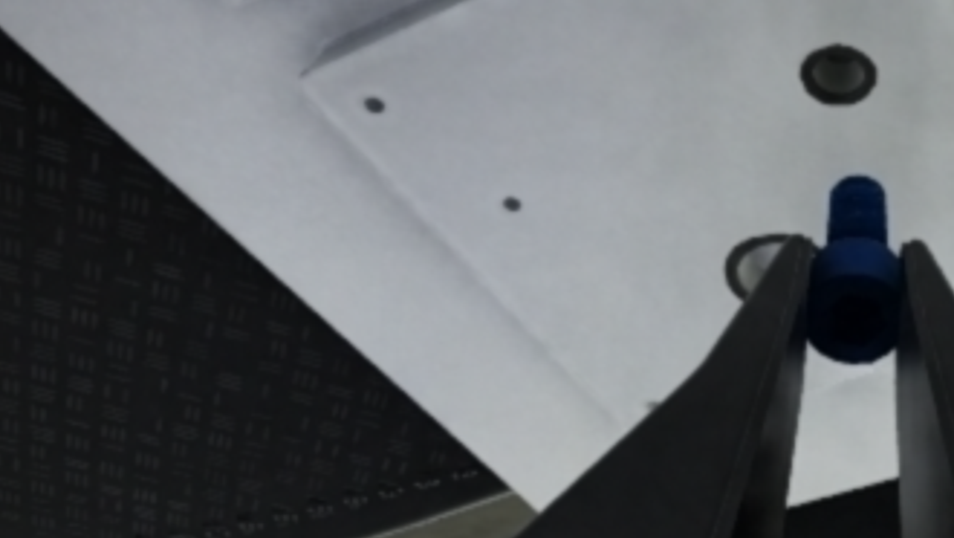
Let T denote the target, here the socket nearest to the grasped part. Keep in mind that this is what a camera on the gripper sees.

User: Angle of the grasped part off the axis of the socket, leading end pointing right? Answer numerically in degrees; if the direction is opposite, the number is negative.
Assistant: 0

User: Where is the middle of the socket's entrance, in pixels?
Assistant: (838, 76)

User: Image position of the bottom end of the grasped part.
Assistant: (857, 198)

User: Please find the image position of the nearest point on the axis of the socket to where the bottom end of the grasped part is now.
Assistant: (828, 180)

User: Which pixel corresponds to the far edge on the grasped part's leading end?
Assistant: (855, 223)

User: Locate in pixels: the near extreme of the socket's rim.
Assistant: (840, 54)

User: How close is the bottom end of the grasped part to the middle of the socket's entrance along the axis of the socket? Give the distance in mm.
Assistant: 25.8 mm

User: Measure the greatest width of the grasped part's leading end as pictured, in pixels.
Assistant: 56 px

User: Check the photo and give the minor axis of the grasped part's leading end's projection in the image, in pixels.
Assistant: 49 px

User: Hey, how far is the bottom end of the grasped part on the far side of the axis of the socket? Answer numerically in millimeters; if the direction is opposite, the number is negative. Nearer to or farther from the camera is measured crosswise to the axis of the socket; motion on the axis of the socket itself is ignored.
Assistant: +3.1

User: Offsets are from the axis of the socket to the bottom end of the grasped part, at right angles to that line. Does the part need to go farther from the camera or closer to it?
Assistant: Closer to the camera, by 3.1 mm.

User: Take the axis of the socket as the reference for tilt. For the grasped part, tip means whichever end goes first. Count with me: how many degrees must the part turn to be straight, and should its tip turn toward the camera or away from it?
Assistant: 13 degrees, toward the camera.

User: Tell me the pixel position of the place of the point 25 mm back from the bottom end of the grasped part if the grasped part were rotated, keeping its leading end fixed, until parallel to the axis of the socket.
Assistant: (850, 339)

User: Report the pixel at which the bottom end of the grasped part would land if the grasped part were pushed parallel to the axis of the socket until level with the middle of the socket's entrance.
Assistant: (863, 92)
